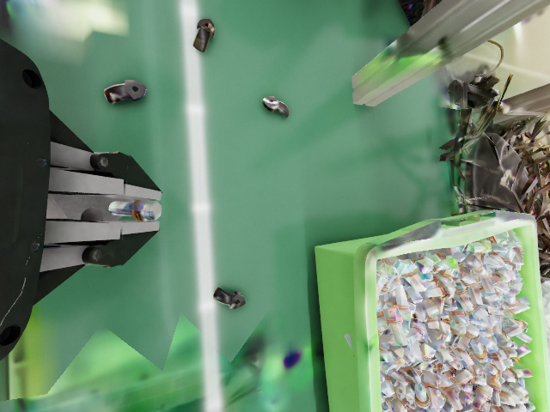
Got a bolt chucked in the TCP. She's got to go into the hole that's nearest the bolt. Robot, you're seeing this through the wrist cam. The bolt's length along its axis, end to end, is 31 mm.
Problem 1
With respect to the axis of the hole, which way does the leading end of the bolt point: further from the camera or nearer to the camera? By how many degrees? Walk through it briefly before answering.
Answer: If it were straight, the bolt would be seen about 41° from end-on
It's seen about 50° from end-on
Its rear end leans 50 - 41 = 9° further from the camera, so its leading end points nearer to the camera
Final answer: nearer, 9 degrees
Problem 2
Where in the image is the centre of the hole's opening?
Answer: (92, 218)
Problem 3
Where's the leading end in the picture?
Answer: (113, 208)
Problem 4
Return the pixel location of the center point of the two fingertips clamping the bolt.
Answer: (139, 210)
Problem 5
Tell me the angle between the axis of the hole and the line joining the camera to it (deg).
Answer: 37 degrees
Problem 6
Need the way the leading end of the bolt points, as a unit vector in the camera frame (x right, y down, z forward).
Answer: [-1.00, -0.06, 0.07]
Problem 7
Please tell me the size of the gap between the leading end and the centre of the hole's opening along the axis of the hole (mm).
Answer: 17.6 mm
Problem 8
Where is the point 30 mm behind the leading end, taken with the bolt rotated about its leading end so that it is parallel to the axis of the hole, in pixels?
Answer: (150, 210)
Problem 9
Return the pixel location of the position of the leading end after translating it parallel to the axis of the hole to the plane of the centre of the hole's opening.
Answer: (93, 207)
